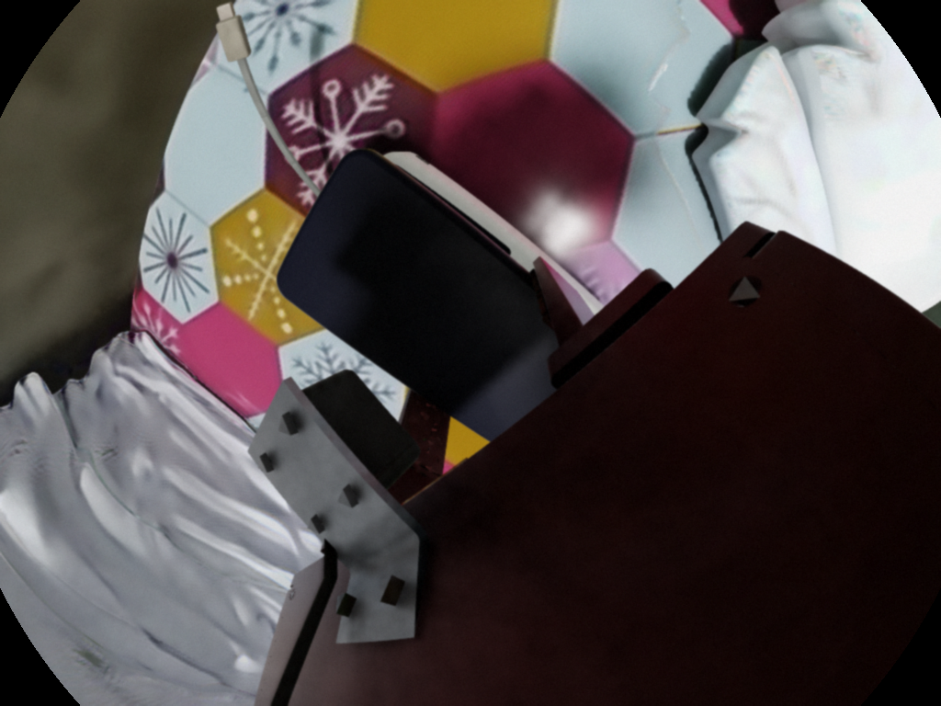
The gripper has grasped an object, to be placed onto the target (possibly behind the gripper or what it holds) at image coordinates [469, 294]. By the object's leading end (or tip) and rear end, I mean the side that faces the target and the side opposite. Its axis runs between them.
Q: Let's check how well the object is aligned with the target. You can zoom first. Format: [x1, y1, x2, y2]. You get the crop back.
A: [300, 30, 800, 530]
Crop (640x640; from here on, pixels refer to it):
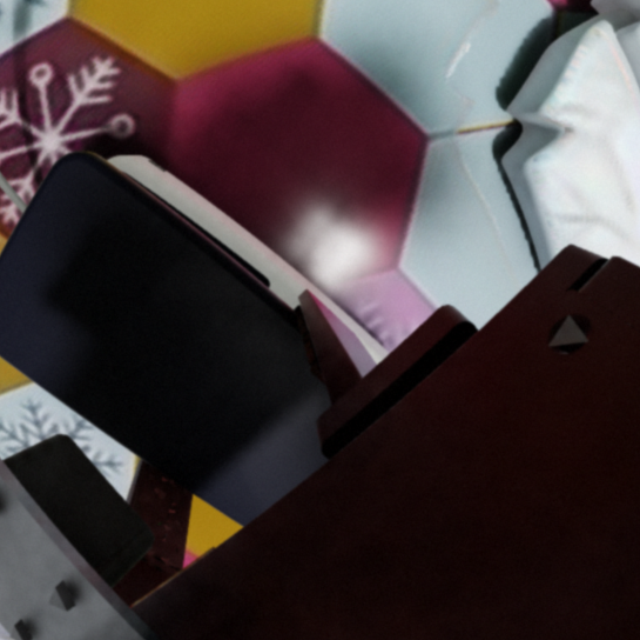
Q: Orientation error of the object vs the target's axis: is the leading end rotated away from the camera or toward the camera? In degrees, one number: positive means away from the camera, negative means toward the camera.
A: 1
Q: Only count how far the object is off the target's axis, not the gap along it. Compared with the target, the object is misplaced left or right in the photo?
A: Left
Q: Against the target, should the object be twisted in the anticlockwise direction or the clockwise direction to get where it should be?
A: anticlockwise
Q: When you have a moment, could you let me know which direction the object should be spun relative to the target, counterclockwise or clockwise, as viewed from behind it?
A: Counterclockwise
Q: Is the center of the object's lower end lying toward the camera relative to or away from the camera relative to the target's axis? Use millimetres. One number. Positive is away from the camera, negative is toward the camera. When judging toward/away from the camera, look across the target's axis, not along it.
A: 3
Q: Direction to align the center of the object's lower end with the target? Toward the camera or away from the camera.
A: toward
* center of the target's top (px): [216, 338]
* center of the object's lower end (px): [201, 376]
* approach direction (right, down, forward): [0.11, -0.52, 0.85]
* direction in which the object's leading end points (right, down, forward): [0.08, -0.51, 0.86]
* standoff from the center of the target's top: 26 mm
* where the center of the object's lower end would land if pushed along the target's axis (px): [211, 345]
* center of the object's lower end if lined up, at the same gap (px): [207, 369]
